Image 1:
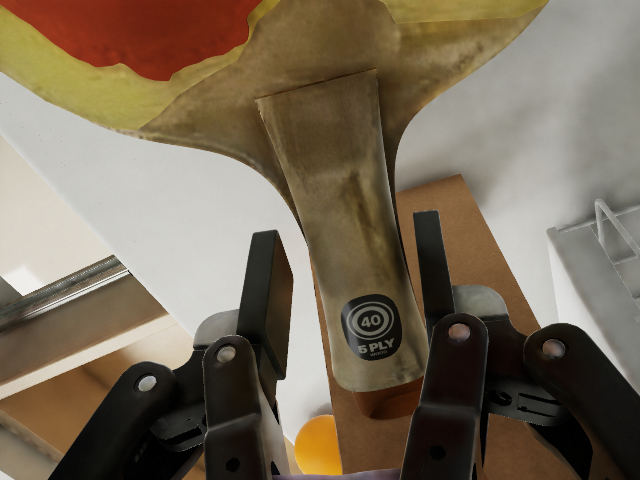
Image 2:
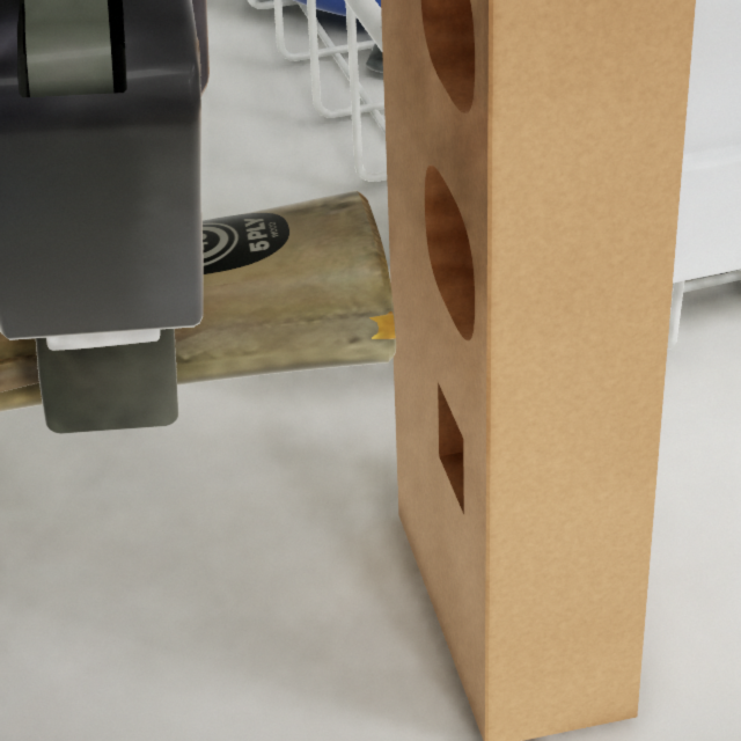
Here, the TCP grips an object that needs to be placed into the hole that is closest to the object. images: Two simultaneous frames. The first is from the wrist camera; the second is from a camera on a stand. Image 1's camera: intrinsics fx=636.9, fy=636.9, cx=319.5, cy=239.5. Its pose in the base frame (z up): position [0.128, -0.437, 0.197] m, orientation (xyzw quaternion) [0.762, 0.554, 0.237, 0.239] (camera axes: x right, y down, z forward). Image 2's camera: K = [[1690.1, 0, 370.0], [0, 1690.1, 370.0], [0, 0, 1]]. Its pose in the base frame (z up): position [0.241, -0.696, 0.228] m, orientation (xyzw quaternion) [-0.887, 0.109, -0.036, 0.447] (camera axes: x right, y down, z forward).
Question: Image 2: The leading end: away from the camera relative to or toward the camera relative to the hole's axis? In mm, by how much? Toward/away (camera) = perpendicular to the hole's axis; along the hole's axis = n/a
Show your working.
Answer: Image 2: leading end at [381, 274], hole at [448, 251]
Image 1: leading end at [382, 360], hole at [401, 381]
Let g be the gap along the axis, d the offset away from image 2's camera, and s the offset downward in image 2
s ≈ 2.1 mm
In image 2 it looks 12.4 mm out along the axis: 0.98 g + 0.22 d = 12.4
In image 1 it looks -3.9 mm across the axis (right is positive): 0.86 d - 0.5 s = -3.9
Solving: g = 13.4 mm, d = -3.3 mm
Final answer: 3.3 mm toward

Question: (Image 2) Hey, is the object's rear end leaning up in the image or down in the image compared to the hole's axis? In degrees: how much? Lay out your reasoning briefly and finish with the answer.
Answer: Leading end at [381, 274]
30 mm back along its center line: [215, 297]
If it were straight, that would be at [216, 300]
The difference has a component of 3.0 px up in the image
At about 5.66 px/mm, that's 3.0 / 5.66 = 0.5 mm
Its rear end leans asin(0.5 / 30) = 1° that way, so its leading end points down in the image
Final answer: 1° up

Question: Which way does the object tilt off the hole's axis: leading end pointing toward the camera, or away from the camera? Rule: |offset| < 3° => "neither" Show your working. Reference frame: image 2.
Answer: If it were straight, the object would be seen about 80° from end-on
It's seen about 85° from end-on
Its rear end leans 85 - 80 = 5° away from the camera, so its leading end points toward the camera
Final answer: toward

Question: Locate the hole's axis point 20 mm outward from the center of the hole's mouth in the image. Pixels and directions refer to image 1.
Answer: [390, 345]

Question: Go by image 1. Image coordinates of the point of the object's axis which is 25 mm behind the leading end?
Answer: [371, 307]

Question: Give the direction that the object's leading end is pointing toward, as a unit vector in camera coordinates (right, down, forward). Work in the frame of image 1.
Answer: [0.20, 0.77, 0.60]

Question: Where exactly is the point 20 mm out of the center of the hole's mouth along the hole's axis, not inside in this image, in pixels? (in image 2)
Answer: [341, 268]

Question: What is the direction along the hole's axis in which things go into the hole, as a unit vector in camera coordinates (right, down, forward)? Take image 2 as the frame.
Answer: [0.97, -0.16, 0.16]

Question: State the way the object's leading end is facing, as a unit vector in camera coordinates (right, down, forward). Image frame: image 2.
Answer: [0.99, -0.14, 0.07]

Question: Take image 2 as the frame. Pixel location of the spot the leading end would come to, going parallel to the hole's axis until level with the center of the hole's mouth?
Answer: [454, 263]

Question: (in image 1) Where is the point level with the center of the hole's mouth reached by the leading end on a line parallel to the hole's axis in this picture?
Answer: [390, 384]

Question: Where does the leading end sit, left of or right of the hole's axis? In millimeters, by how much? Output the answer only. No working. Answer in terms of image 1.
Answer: 3.9 mm left

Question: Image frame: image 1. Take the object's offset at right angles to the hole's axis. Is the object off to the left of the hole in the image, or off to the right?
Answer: It's off to the left.
